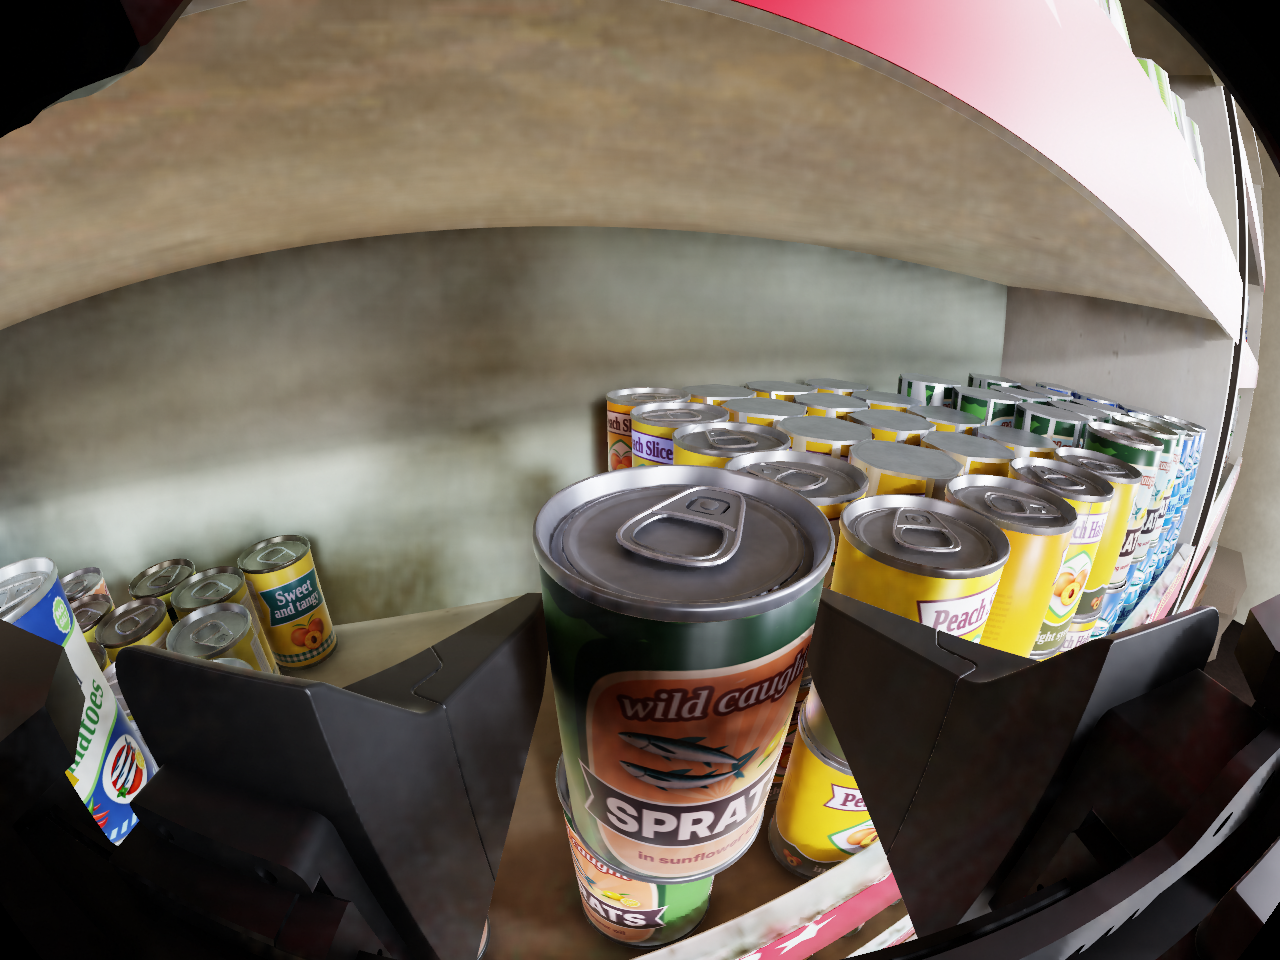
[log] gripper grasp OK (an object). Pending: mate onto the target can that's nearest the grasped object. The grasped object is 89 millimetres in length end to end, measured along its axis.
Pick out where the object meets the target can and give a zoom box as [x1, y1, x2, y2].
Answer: [170, 210, 920, 960]
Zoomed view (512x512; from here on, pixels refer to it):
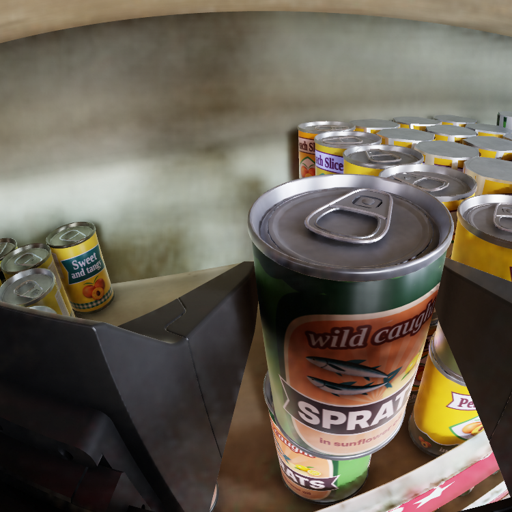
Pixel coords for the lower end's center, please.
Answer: (339, 404)
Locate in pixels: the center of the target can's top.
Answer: (324, 382)
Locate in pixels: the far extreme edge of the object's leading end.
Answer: (339, 356)
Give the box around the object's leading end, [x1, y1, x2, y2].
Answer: [273, 356, 404, 461]
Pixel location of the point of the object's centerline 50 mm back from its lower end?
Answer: (345, 319)
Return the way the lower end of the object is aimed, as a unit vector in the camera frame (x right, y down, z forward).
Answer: [0.00, 0.92, 0.38]
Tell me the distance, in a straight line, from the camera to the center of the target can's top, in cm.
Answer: 16.4 cm
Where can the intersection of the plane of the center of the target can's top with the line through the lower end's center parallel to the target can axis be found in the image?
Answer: (339, 406)
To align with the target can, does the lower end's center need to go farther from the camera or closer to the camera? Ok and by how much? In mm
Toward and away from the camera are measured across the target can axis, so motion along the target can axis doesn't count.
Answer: farther, 13 mm
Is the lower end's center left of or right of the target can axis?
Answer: right
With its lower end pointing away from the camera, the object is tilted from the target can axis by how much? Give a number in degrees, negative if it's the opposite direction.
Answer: +3
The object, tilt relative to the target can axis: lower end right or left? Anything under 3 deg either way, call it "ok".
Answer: ok
